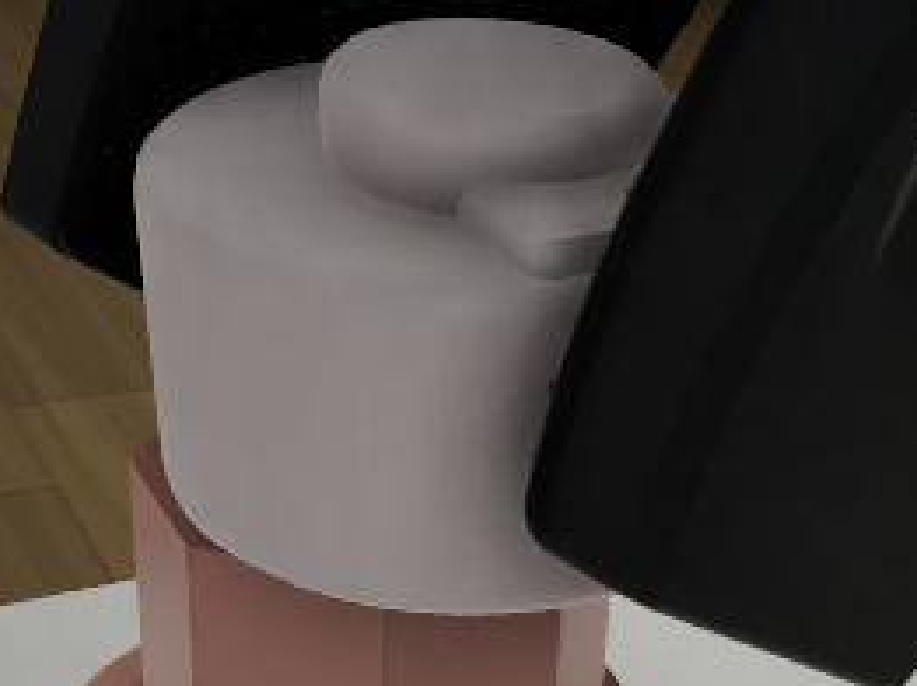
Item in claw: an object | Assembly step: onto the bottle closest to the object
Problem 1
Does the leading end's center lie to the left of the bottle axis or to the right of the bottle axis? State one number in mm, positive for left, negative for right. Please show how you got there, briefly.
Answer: Leading end at [487, 458], bottle at [383, 459]
Gap along the axis ≈ 1.0 mm
Pushed straight on, it lands at [487, 477]
Its miss has a component of 104.1 px right
Scale that way ≈ 23.89 px/mm
Offset = 104.1 / 23.89 = 4.4 mm
=> -4.4
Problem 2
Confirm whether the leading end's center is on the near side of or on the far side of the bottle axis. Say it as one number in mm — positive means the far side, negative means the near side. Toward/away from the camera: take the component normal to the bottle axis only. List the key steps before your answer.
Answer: Leading end at [487, 458], bottle at [383, 459]
Gap along the axis ≈ 1.0 mm
Pushed straight on, it lands at [487, 477]
Its miss has a component of 15.8 px to the near side
Scale that way ≈ 10.89 px/mm
Offset = 15.8 / 10.89 = 1.5 mm
=> -1.5
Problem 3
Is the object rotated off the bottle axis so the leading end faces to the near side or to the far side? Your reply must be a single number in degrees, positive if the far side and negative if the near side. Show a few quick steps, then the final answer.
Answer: If it were straight, the object would be seen about 61° from end-on
It's seen about 59° from end-on
Its top leans 61 - 59 = 2° to the near side, so its leading end points to the far side
=> 2
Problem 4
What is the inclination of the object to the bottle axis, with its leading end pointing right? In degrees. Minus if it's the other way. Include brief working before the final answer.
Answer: Leading end at [487, 458]
10 mm back along its center line: [488, 251]
If it were straight, that would be at [497, 248]
The difference has a component of 9.5 px left
At about 25.32 px/mm, that's 9.5 / 25.32 = 0.4 mm
Its top leans asin(0.4 / 10) = 2° that way, so its leading end points right
=> 2
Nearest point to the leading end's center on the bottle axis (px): [383, 440]
